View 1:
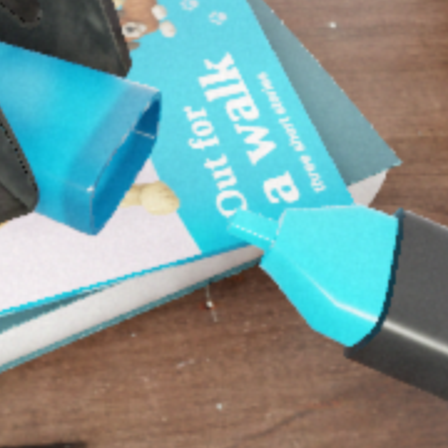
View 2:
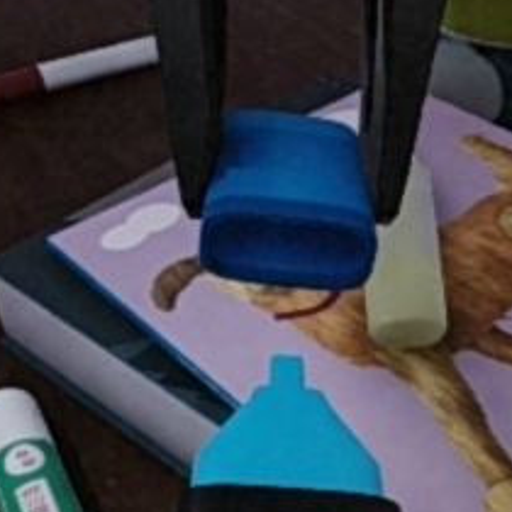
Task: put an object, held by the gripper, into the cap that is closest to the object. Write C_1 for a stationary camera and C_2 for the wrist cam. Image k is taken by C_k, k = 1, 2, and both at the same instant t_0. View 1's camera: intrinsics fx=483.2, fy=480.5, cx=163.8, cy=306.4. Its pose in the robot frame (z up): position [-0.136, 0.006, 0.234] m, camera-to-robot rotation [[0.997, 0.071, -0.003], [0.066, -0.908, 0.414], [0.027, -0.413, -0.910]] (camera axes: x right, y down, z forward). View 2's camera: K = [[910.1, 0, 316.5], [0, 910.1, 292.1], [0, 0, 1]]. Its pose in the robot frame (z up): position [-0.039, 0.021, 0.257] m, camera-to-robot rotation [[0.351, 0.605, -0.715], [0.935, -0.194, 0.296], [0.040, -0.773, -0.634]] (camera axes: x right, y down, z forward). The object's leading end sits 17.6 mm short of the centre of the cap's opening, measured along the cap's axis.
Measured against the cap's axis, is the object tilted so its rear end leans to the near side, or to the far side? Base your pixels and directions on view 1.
Far side

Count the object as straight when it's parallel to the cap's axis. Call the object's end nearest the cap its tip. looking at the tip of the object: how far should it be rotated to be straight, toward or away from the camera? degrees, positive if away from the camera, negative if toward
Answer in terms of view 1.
+5°

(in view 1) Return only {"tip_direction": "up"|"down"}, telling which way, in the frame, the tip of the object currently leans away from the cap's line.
{"tip_direction": "up"}

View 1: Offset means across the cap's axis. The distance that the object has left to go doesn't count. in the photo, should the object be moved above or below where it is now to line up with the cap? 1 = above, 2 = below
1

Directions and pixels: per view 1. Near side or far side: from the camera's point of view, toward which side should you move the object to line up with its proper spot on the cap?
Near side

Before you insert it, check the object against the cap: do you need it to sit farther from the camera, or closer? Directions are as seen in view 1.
Closer
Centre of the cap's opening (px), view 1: [128, 162]
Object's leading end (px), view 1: [227, 217]
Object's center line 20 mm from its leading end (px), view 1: [341, 266]
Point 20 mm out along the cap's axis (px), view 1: [247, 206]
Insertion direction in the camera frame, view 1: [-0.92, -0.38, 0.13]
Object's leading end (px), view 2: [286, 355]
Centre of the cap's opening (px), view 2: [287, 253]
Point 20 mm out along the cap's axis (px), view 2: [287, 344]
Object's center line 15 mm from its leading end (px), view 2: [287, 445]
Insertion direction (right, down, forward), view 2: [-0.02, -0.65, 0.76]
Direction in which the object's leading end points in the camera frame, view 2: [-0.03, -0.72, 0.69]
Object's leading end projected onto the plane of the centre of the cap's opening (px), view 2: [287, 275]
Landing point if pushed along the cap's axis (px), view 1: [129, 180]
